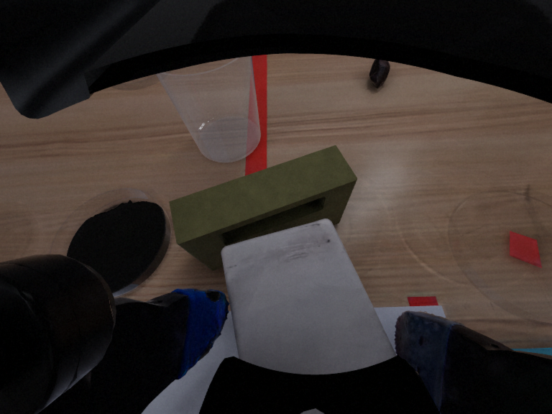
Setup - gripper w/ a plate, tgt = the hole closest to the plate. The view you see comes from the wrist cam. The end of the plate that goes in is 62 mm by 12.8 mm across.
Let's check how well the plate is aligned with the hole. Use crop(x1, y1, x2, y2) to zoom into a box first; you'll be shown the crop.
crop(90, 104, 400, 414)
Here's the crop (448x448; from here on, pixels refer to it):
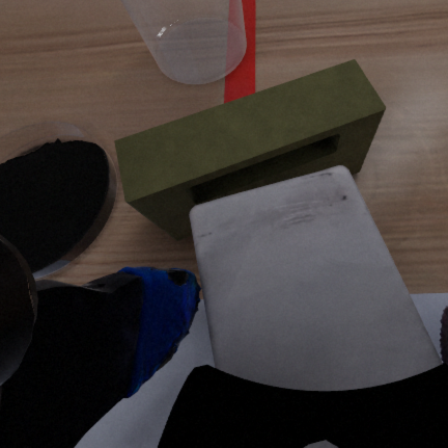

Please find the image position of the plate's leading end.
(269, 189)

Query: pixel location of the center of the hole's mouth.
(265, 169)

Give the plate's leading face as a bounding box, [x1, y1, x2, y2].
[188, 161, 345, 217]

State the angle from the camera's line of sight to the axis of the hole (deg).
66.0°

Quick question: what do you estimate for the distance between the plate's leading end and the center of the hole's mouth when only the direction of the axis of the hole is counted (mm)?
11.8 mm

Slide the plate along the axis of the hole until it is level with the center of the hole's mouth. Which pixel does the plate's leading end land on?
(259, 164)

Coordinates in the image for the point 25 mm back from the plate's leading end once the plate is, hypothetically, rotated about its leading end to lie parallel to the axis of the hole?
(294, 251)

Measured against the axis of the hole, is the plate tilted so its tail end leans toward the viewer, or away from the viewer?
Toward

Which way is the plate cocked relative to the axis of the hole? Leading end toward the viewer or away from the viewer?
Away

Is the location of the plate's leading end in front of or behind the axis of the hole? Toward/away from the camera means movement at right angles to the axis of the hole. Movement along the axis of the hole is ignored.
In front

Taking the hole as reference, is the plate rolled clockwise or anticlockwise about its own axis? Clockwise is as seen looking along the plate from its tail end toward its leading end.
Clockwise

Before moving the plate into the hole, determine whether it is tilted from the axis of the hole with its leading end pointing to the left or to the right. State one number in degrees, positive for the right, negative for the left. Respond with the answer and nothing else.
3.3

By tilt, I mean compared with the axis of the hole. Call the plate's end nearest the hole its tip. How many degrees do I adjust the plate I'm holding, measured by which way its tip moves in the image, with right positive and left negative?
-3.3°
